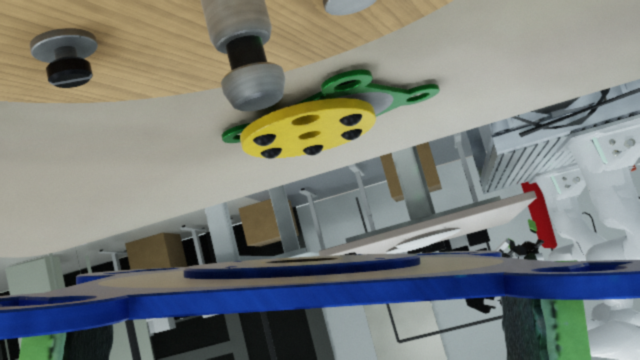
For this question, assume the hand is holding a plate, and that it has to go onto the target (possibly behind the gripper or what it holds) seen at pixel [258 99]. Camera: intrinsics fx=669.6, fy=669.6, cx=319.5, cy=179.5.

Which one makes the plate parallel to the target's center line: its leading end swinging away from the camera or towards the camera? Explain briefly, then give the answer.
If it were straight, the plate would be seen about 87° from end-on
It's seen about 92° from end-on
Its rear end leans 92 - 87 = 5° away from the camera, so its leading end points towards the camera
Answer: Away
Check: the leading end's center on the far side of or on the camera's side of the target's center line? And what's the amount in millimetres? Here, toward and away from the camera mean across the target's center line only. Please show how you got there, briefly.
Leading end at (302, 259), target at (258, 99)
Gap along the axis ≈ 31.0 mm
Pushed straight on, it lands at (261, 98)
Its miss has a component of 0.0 px away from the camera
Scale that way ≈ 1.62 px/mm
Offset = 0.0 / 1.62 = 0.0 mm
Answer: 0.0 mm
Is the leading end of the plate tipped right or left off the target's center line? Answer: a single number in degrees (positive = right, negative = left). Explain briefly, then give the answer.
Leading end at (302, 259)
10 mm back along its center line: (305, 315)
If it were straight, that would be at (316, 314)
The difference has a component of 11.1 px left
At about 5.62 px/mm, that's 11.1 / 5.62 = 2.0 mm
Its rear end leans asin(2.0 / 10) = 12° that way, so its leading end points right
Answer: 12
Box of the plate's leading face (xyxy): [183, 252, 419, 267]
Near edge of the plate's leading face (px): (300, 264)
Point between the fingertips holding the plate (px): (300, 218)
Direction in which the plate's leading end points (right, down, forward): [-0.05, -1.00, 0.08]
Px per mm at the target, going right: 5.3
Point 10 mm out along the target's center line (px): (271, 149)
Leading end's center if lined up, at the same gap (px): (299, 259)
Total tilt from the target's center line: 13°
